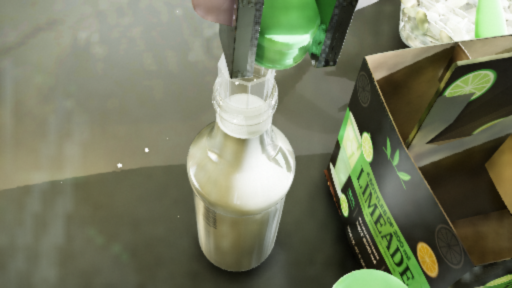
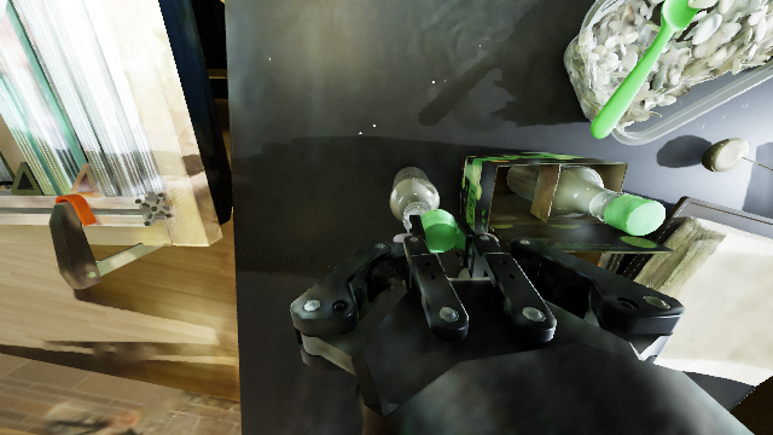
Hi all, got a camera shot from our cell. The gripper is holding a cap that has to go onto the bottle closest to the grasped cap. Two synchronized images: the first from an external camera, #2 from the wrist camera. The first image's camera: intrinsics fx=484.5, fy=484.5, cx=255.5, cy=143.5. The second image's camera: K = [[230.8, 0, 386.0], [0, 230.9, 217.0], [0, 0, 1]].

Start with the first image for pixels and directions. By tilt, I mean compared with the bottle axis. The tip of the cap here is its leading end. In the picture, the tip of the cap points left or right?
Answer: left
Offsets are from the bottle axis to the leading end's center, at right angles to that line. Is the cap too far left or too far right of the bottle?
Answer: right
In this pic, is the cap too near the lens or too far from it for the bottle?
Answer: Too far
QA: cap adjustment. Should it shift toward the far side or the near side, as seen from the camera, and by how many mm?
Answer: Near side, 8.2 mm
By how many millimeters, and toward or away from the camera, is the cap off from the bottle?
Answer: 8.2 mm away from the camera.
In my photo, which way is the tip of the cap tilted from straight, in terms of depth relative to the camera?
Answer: Away from the camera
